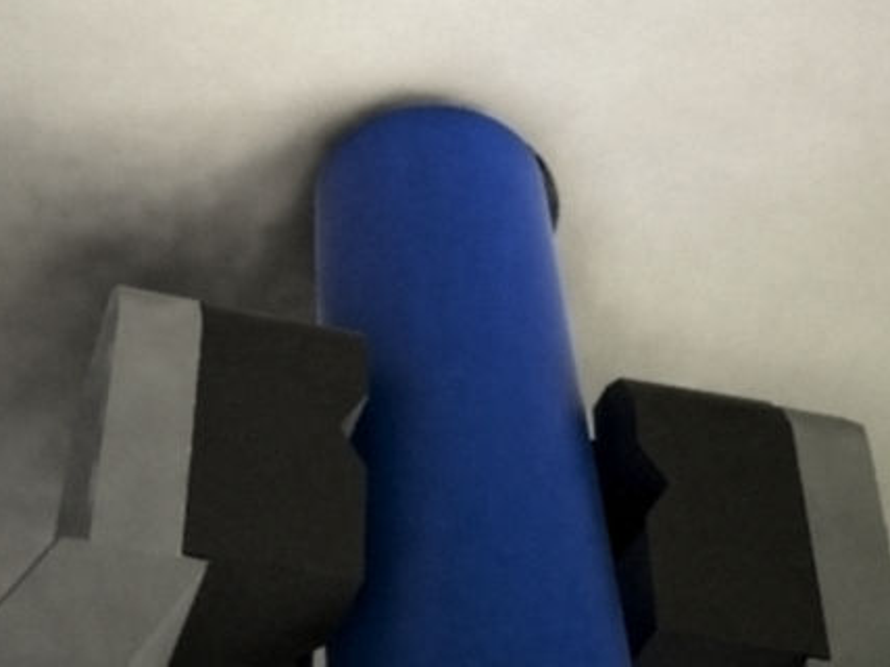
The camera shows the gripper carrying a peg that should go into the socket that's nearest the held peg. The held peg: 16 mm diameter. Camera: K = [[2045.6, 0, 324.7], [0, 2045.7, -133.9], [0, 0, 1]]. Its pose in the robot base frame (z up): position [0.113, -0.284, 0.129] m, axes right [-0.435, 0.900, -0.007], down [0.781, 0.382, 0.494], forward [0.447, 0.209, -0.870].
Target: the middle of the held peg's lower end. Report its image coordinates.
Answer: [429, 194]
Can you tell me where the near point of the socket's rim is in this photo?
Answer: [430, 115]
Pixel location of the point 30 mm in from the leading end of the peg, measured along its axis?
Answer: [462, 525]
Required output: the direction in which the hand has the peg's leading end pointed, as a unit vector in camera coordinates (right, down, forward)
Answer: [-0.02, -0.49, 0.87]
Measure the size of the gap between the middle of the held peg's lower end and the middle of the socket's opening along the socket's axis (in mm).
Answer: 1.6 mm
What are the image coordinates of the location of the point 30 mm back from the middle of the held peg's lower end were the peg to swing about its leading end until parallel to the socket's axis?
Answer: [448, 527]
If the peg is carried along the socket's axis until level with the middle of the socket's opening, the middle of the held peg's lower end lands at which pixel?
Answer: [428, 180]
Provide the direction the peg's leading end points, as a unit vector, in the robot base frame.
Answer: [0.02, -0.02, -1.00]
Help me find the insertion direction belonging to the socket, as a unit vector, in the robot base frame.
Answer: [0.00, 0.00, -1.00]
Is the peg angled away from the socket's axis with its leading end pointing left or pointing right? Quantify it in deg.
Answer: Left, 2 deg
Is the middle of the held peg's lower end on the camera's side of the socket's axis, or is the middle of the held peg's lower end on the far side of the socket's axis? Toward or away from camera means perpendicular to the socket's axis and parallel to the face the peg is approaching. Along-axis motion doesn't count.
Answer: Camera's side
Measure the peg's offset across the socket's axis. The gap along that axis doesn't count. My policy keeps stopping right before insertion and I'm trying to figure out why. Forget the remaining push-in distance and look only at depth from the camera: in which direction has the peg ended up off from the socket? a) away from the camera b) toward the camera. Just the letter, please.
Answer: b
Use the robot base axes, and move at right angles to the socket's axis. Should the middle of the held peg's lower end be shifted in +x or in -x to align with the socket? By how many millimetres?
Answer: +x, 2.4 mm
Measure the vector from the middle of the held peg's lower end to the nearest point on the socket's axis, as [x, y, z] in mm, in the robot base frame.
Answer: [2.4, 1.8, 0.0]
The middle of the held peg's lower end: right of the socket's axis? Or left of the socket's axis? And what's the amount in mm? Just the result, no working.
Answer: Left, 0.4 mm
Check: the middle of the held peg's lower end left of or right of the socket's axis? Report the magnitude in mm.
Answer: Left, 0.4 mm
